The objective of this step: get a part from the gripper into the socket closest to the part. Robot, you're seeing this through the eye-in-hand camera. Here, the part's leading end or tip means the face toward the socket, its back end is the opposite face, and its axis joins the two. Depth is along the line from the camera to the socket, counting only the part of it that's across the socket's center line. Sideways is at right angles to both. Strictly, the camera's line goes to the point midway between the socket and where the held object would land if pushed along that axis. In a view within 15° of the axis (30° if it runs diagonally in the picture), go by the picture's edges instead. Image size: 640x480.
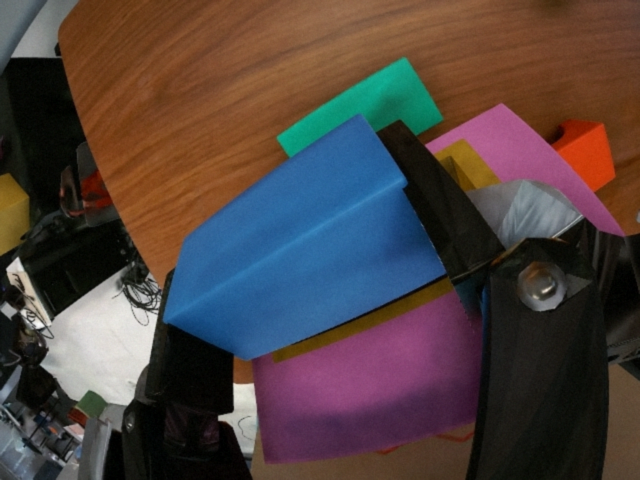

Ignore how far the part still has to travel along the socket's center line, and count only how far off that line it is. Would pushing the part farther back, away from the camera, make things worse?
Yes

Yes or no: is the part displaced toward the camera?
No

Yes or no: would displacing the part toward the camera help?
Yes

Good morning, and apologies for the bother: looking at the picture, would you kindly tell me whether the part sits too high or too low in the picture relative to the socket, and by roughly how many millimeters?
Too low, by 14.9 mm

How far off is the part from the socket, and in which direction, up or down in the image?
14.9 mm down

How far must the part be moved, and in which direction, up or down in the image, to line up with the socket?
14.9 mm up

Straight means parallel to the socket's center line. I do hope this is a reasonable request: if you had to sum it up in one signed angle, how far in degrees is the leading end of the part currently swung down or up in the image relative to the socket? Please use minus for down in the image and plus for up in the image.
-4°

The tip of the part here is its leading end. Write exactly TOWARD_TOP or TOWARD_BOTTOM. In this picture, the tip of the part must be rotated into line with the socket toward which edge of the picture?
TOWARD_TOP

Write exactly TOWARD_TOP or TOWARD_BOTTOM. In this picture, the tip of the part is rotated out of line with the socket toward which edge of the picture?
TOWARD_BOTTOM

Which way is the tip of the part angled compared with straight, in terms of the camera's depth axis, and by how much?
Toward the camera, 7°
